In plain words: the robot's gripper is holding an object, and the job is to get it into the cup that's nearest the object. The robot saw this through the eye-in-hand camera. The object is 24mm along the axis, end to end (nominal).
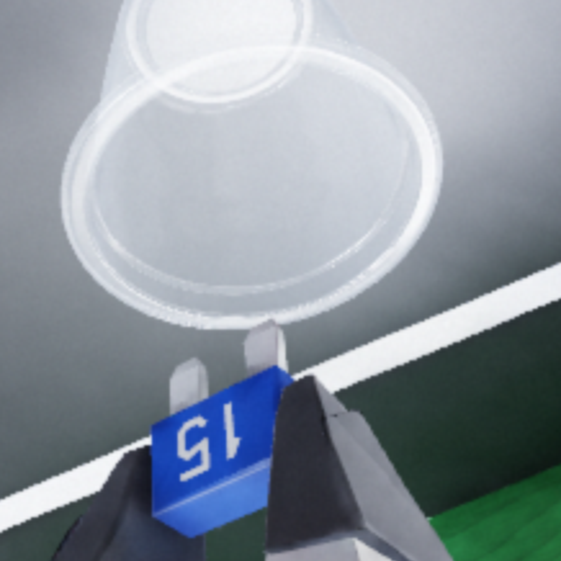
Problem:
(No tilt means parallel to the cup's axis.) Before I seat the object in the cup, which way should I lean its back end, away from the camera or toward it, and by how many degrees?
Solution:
Toward the camera, by 2 degrees.

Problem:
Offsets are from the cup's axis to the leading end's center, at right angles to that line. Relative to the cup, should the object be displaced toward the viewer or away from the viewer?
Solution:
Toward the viewer

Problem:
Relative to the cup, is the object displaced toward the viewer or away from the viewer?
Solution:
Away from the viewer

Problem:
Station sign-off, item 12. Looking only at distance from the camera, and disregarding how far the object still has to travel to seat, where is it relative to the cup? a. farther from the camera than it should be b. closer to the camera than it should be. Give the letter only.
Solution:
a

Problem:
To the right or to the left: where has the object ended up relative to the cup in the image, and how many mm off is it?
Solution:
To the left, 6 mm

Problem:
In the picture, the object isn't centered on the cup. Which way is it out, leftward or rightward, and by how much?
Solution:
Leftward, 6 mm

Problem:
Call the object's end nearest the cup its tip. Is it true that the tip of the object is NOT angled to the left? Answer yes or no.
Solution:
yes

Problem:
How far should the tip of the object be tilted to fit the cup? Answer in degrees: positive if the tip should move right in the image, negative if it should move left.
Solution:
-4°

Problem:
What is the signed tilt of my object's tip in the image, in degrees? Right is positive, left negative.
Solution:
4°
